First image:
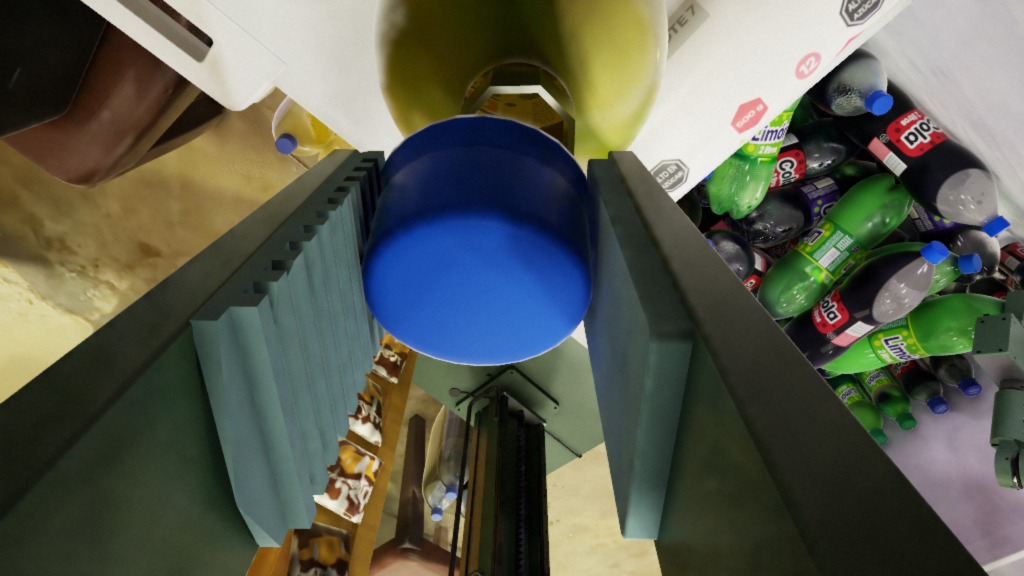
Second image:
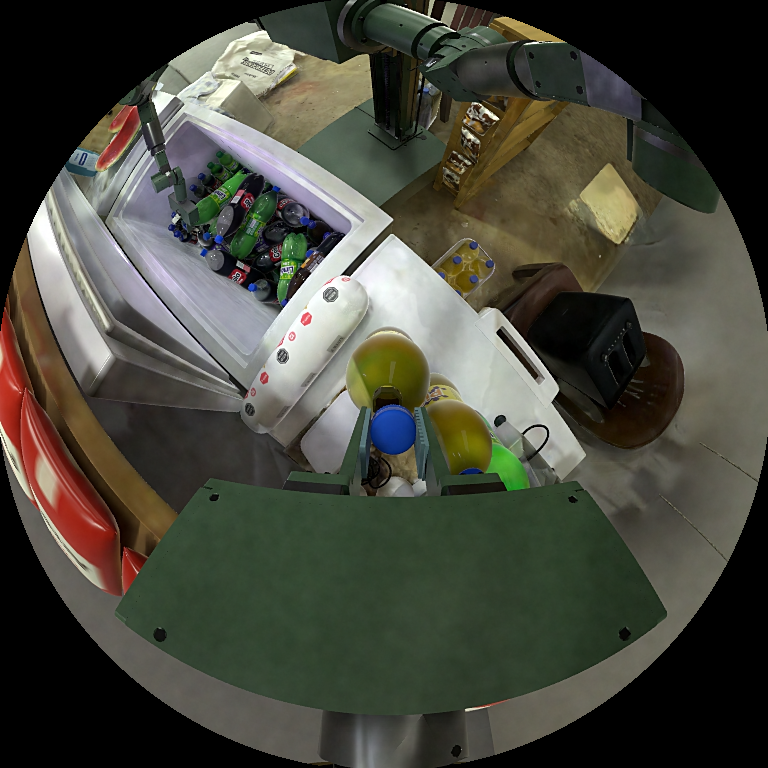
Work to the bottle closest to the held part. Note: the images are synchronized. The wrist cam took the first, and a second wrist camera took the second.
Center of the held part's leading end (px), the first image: (483, 210)
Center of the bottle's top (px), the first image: (515, 145)
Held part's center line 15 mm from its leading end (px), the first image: (478, 283)
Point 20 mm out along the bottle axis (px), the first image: (513, 185)
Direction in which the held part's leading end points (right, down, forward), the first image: [0.02, -0.73, 0.69]
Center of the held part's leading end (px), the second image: (393, 427)
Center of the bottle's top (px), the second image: (387, 405)
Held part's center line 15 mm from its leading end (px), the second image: (393, 432)
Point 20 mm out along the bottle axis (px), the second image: (387, 415)
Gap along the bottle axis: 36 mm
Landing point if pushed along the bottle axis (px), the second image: (392, 408)
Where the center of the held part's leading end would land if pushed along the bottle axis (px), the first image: (494, 132)
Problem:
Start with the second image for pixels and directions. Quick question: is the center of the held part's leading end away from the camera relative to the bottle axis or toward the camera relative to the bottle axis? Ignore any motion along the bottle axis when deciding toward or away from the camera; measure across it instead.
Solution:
Away
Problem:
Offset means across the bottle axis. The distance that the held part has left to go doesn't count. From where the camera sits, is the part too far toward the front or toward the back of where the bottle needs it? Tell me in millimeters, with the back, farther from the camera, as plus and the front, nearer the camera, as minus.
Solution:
+3 mm
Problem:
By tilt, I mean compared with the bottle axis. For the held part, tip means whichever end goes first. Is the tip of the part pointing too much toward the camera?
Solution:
No
